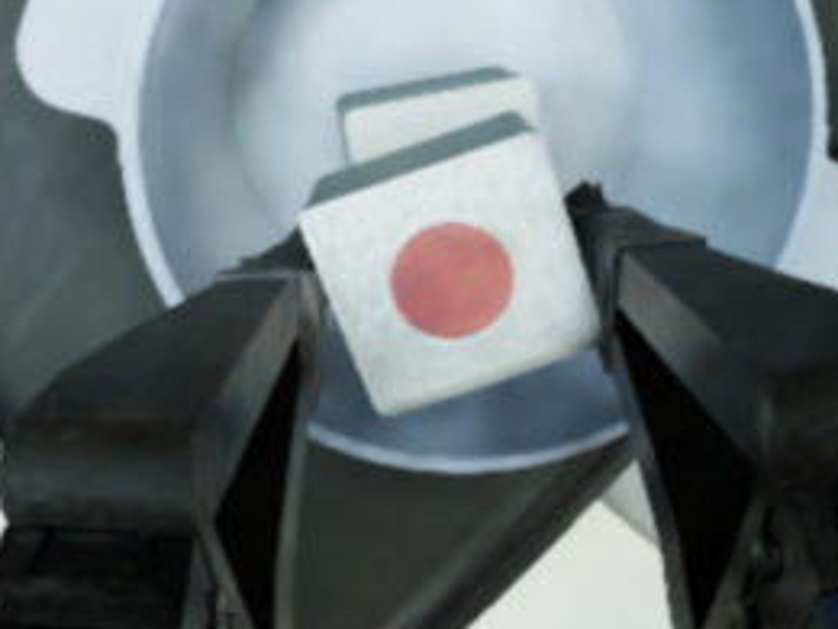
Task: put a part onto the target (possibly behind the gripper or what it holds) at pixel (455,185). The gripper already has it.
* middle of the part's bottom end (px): (449, 239)
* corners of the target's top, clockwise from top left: (341, 111), (534, 74), (559, 252), (376, 294)
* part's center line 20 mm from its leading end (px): (455, 278)
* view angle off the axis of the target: 18°
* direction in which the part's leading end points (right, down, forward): [-0.02, -0.16, 0.99]
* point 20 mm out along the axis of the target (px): (480, 212)
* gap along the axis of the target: 16.9 mm
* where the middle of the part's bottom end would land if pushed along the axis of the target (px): (431, 214)
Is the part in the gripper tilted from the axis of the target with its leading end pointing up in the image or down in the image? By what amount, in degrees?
0°
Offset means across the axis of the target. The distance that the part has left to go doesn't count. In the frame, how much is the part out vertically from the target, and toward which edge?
5.4 mm, toward the bottom edge
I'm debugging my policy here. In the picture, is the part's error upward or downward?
Downward
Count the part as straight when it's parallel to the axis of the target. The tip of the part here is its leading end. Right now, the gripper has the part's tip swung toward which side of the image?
Right
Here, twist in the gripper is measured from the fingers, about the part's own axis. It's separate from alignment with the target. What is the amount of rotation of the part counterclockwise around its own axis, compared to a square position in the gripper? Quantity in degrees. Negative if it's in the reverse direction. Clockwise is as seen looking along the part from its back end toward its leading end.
16
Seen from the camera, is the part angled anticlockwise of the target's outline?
Yes
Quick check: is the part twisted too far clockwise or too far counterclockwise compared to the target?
counterclockwise
